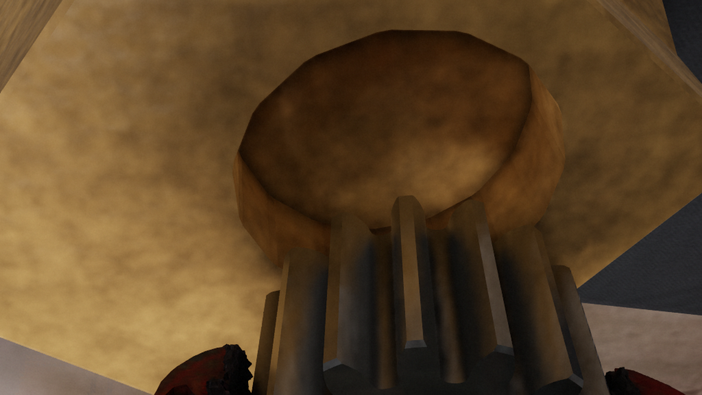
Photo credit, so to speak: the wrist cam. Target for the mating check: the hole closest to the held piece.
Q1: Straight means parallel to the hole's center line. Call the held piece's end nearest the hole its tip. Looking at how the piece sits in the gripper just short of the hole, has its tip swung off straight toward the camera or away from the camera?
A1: Its tip has swung 5.9° away from the camera.
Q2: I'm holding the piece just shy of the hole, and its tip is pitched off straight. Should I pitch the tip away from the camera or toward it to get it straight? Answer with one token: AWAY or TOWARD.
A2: TOWARD
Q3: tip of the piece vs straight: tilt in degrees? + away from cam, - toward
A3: +5.9°
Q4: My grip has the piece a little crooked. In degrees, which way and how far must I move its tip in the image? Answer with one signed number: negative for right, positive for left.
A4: 6.4°
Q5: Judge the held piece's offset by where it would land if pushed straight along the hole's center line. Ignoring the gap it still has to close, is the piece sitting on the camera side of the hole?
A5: No
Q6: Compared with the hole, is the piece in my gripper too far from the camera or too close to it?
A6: It's too far from the camera.
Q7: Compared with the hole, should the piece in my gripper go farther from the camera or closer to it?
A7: It should go closer to the camera.
